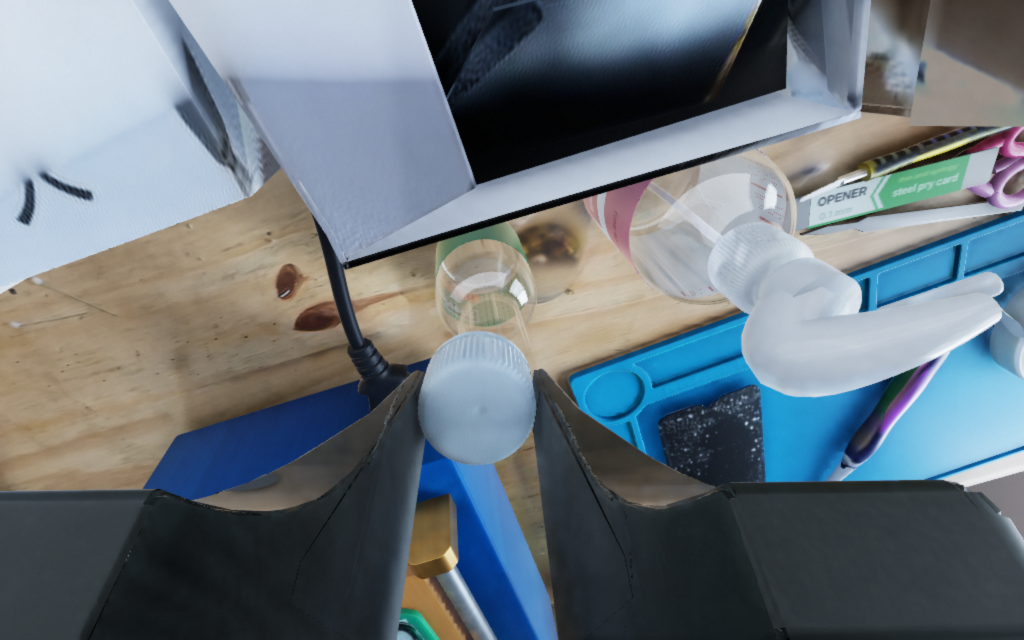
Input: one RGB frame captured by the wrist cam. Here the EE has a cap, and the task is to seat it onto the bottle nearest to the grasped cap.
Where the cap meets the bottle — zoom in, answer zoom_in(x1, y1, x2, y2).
zoom_in(370, 240, 610, 480)
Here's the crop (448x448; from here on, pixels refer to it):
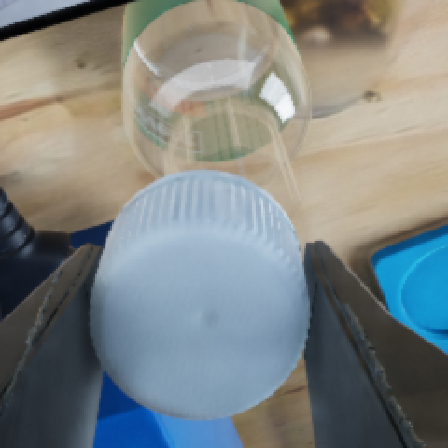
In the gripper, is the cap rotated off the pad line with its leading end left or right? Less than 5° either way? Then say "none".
none
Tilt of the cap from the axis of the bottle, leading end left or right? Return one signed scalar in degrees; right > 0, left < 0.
+3
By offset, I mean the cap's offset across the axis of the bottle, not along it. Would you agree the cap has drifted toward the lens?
Yes
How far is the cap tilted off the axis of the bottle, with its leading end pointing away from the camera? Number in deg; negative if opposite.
+15
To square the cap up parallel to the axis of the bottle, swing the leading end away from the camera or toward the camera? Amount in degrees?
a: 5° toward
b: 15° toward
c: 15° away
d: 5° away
b
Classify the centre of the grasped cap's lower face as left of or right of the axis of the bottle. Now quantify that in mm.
Left, 7.1 mm
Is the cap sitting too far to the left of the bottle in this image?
Yes
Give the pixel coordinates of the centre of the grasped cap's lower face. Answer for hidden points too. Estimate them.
x=202, y=262
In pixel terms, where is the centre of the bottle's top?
x=234, y=204
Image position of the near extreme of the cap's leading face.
x=189, y=169
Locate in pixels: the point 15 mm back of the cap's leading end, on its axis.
x=200, y=301
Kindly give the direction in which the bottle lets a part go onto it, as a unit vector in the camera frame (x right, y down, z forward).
[-0.13, -0.50, 0.86]
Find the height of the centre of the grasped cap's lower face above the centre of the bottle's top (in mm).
30.3 mm
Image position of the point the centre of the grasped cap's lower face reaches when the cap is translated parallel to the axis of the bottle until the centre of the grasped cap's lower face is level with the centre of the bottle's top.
x=191, y=167
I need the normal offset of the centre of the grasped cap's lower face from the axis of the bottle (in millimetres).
12.2 mm
